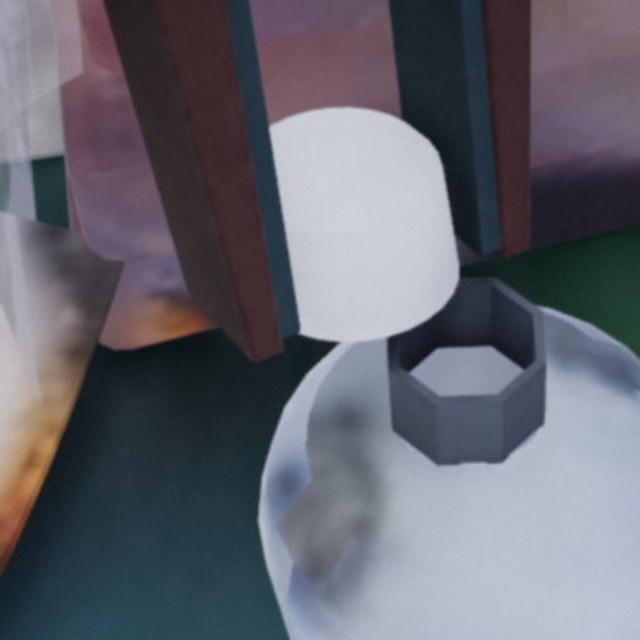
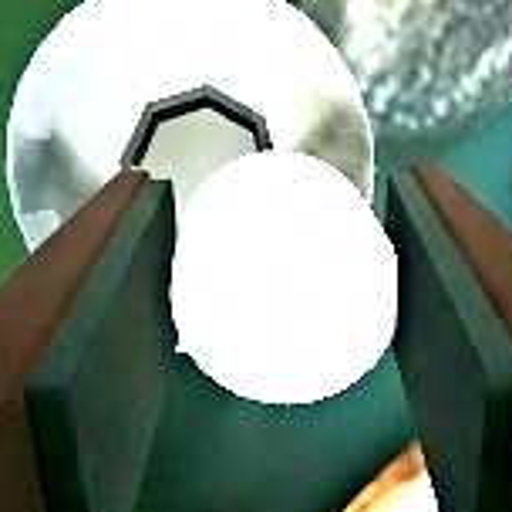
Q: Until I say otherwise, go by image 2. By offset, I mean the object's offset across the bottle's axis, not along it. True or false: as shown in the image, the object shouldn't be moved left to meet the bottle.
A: False
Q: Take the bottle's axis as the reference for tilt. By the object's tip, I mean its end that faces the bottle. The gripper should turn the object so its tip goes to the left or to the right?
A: So the tip goes to the left.
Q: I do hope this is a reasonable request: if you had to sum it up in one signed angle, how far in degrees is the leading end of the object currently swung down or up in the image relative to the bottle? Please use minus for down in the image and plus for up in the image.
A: +12°
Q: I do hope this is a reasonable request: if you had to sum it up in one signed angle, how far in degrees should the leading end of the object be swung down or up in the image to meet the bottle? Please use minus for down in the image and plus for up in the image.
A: -12°
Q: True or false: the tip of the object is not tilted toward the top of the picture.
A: False
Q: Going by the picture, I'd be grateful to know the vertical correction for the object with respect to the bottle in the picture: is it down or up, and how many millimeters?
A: Up, 11.6 mm
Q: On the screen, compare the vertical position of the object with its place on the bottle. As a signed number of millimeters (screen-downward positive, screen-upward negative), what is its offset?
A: +11.6 mm
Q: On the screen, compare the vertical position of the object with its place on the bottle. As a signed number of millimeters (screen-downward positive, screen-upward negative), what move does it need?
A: -11.6 mm
